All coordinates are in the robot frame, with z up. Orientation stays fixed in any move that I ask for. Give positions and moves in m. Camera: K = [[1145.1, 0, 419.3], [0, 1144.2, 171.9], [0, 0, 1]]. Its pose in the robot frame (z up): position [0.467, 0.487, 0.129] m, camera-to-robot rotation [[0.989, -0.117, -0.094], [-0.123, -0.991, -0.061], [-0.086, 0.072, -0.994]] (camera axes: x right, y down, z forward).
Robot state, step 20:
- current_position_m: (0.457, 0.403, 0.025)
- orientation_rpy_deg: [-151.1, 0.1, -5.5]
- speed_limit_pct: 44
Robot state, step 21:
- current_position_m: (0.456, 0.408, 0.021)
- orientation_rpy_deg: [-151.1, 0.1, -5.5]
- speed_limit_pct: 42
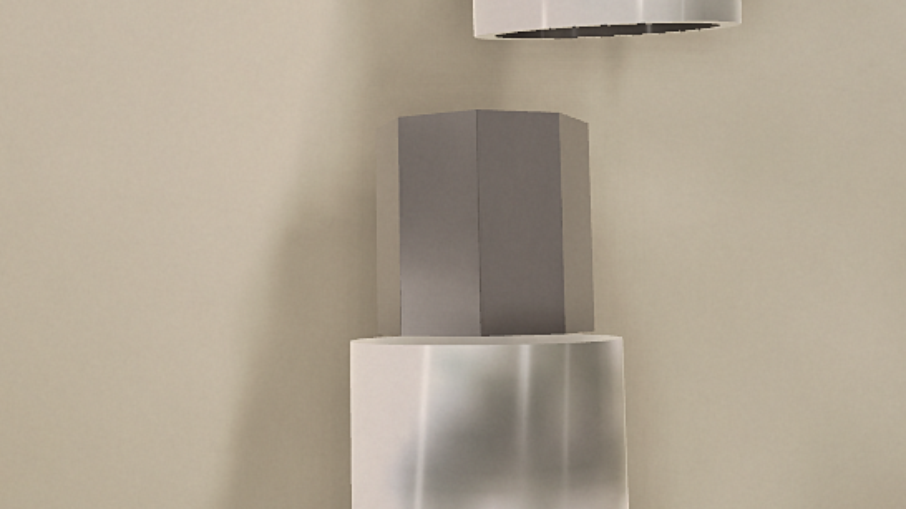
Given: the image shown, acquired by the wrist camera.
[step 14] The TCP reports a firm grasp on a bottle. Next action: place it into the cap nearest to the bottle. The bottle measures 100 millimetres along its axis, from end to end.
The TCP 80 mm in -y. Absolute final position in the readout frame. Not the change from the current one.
(0.456, 0.328, 0.021)
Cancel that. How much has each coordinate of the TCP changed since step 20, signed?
(-0.001, 0.005, -0.004)
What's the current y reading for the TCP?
0.408
